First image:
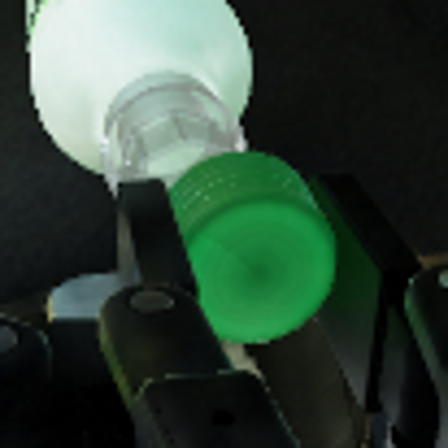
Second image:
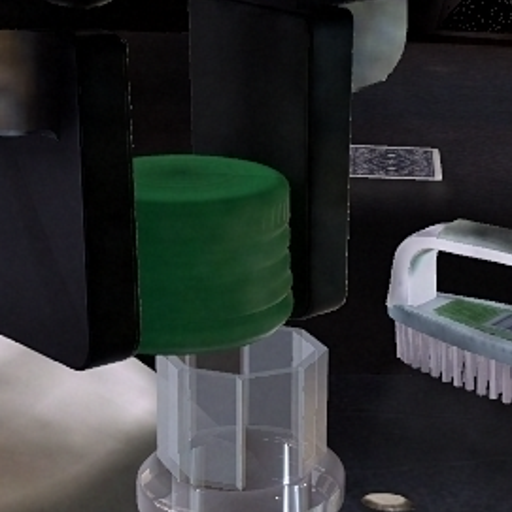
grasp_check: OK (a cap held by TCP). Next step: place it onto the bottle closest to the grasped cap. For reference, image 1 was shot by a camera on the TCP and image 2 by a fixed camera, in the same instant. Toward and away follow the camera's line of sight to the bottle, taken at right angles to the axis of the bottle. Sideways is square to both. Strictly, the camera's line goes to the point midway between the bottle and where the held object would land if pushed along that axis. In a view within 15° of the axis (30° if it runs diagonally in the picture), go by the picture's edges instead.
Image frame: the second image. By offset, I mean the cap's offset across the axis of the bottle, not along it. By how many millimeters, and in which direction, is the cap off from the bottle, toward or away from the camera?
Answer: 1.8 mm toward the camera
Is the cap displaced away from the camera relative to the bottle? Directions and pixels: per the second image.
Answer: No
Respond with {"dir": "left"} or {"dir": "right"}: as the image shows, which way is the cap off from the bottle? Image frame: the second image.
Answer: {"dir": "left"}
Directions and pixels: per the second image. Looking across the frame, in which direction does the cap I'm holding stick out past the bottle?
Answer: To the left.
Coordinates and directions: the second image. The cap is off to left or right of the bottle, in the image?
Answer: Left
